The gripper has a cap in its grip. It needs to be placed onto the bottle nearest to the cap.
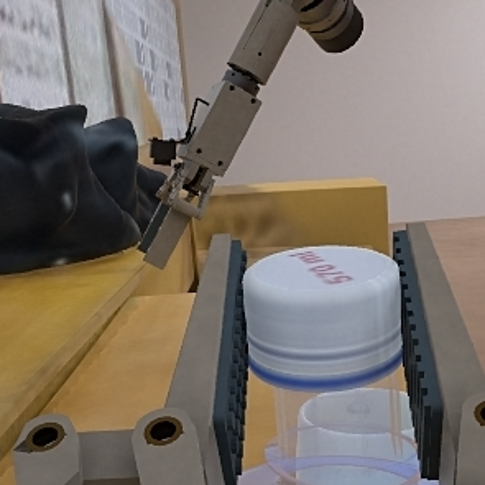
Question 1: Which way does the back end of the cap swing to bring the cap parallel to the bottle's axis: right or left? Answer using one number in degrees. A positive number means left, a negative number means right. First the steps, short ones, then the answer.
Bottom at [325, 357]
20 mm back along its center line: [320, 270]
If it were straight, that would be at [319, 267]
The difference has a component of 0.5 px right
At about 4.74 px/mm, that's 0.5 / 4.74 = 0.1 mm
Its back end leans asin(0.1 / 20) = 0° that way
Final answer: 0

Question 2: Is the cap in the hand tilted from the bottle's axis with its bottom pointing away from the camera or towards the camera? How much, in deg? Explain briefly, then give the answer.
If it were straight, the cap would be seen about 73° from end-on
It's seen about 65° from end-on
Its back end leans 73 - 65 = 8° towards the camera, so its bottom points away from the camera
Final answer: Away, 8°

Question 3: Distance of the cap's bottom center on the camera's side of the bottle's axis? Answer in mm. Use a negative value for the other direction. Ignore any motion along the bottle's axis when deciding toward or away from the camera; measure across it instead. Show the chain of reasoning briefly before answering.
Bottom at [325, 357], bottle at [334, 377]
Gap along the axis ≈ 3.7 mm
Pushed straight on, it lands at [326, 373]
Its miss has a component of 4.1 px away from the camera
Scale that way ≈ 1.44 px/mm
Offset = 4.1 / 1.44 = 2.8 mm
Final answer: -2.8

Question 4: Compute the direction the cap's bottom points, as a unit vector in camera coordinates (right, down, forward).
[0.07, 0.94, 0.35]

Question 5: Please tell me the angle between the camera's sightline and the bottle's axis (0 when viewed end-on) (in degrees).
72°

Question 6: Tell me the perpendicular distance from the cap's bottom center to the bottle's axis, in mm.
3.3 mm
